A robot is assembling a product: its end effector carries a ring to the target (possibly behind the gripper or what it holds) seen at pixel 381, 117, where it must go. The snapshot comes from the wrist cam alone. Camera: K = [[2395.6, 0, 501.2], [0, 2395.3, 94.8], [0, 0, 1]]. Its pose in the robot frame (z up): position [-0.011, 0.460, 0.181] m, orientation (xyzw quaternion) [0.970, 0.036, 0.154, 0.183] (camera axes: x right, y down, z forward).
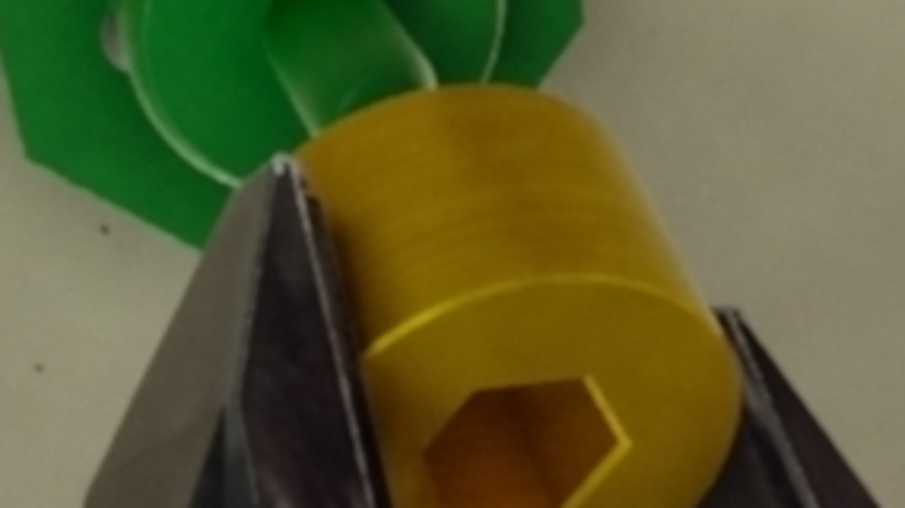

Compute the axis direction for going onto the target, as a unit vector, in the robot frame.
[0.00, 0.00, -1.00]
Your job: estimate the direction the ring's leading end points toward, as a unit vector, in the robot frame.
[-0.05, 0.26, -0.97]
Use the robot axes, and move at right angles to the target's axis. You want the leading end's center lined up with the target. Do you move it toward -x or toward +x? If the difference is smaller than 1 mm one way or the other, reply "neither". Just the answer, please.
neither
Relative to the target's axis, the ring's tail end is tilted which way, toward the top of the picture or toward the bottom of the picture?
Down
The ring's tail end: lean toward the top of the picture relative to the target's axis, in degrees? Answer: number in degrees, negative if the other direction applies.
-15.2
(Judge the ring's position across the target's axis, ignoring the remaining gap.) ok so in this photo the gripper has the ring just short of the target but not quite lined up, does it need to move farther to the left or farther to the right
farther to the right
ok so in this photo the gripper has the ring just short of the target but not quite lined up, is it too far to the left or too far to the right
too far to the left
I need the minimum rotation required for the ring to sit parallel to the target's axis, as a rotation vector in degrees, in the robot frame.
[-15, -3, 0]
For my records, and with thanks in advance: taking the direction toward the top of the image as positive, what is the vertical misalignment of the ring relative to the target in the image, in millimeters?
-2.2 mm
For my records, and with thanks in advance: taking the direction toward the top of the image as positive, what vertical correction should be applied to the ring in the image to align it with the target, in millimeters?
+2.2 mm
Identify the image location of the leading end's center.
(434, 257)
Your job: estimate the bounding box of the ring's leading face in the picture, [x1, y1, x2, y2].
[218, 82, 640, 417]
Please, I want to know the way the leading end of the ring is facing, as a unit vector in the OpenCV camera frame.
[-0.29, -0.59, 0.75]
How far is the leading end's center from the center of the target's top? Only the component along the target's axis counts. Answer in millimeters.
16.5 mm
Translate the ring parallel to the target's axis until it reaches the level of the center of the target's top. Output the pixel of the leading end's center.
(368, 150)
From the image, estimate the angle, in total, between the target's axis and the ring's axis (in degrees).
15.2
